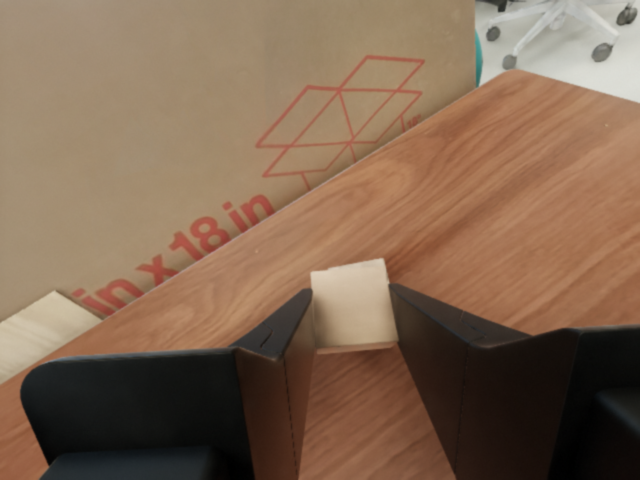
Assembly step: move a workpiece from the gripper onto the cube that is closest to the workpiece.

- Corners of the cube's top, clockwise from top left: [327, 267], [383, 256], [396, 313], [332, 323]
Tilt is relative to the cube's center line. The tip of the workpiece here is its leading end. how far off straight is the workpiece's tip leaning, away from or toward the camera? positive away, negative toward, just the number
+10°
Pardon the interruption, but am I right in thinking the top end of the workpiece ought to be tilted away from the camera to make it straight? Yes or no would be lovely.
Yes
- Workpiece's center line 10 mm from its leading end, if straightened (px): [344, 305]
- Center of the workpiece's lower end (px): [349, 314]
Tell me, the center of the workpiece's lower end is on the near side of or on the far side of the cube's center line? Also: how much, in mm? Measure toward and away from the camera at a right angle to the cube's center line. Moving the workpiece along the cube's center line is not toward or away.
14 mm to the near side
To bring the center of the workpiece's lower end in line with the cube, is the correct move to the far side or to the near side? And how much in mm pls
14 mm to the far side
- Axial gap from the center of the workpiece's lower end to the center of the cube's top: 10 mm
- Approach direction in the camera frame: [0.26, 0.56, 0.79]
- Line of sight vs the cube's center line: 26°
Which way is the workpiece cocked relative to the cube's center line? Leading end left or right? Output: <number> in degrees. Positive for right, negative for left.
-11
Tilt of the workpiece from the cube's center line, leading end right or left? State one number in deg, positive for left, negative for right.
11
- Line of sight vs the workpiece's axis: 15°
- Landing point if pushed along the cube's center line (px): [353, 323]
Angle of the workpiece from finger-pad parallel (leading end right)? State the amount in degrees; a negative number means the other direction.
0
